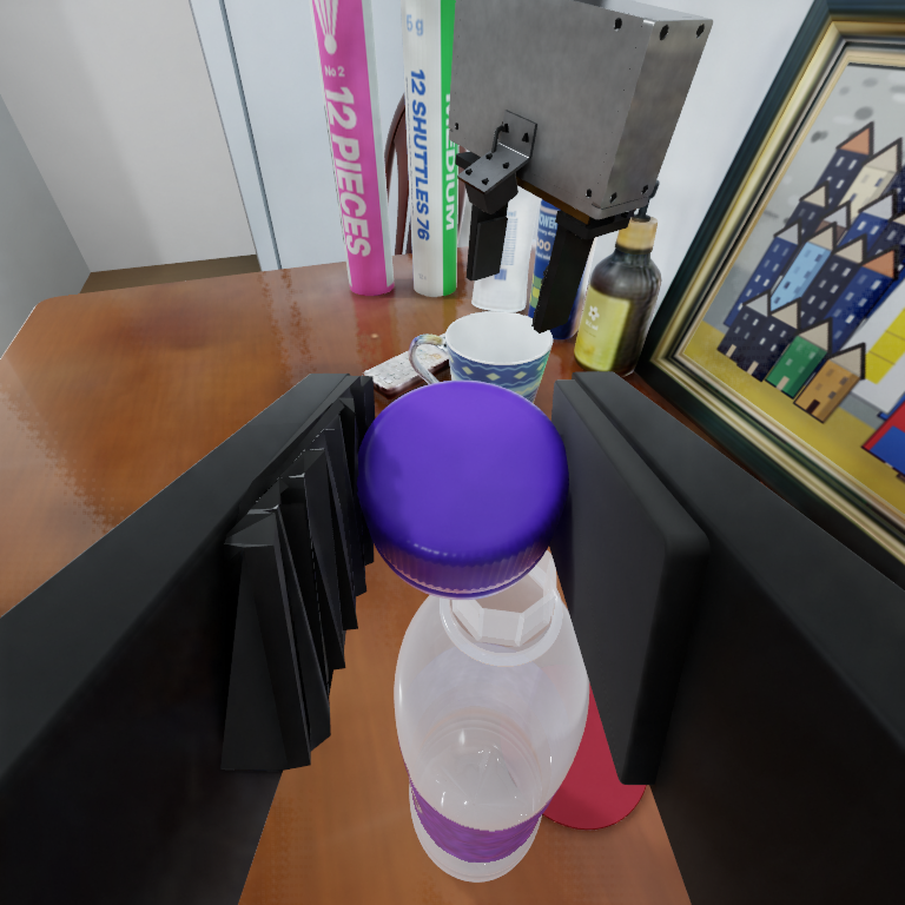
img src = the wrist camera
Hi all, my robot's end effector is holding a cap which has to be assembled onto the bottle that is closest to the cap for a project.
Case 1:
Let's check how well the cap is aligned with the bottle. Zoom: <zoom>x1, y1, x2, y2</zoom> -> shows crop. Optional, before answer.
<zoom>210, 320, 690, 800</zoom>
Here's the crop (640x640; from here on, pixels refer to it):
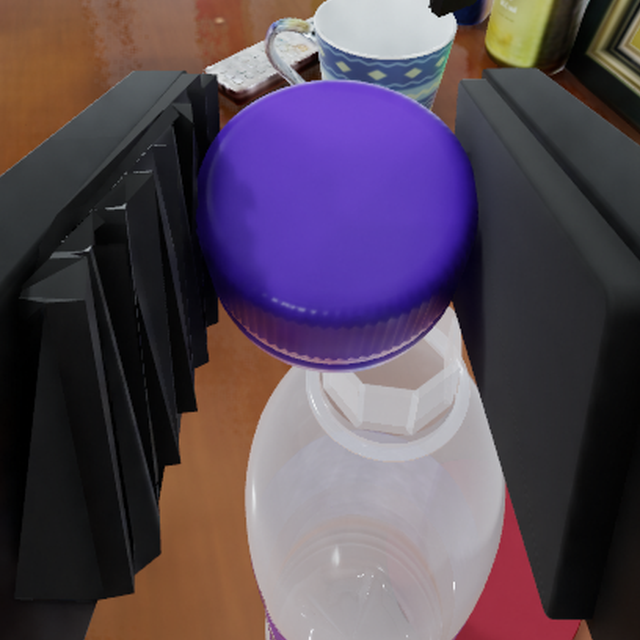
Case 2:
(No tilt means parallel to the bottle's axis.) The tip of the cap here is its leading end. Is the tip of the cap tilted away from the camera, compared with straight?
Yes
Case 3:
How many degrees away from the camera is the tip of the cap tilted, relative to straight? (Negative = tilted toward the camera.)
14°
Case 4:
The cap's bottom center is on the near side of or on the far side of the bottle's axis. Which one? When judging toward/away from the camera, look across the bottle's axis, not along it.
near side
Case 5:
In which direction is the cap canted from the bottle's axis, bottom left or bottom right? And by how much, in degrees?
left, 1 degree
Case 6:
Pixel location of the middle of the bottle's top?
[393, 332]
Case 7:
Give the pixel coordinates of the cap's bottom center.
[334, 253]
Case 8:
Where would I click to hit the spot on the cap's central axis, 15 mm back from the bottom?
[336, 189]
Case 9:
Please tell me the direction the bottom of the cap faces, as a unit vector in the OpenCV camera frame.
[0.00, 0.55, 0.84]
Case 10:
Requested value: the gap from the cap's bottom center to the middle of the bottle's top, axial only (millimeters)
33.4 mm
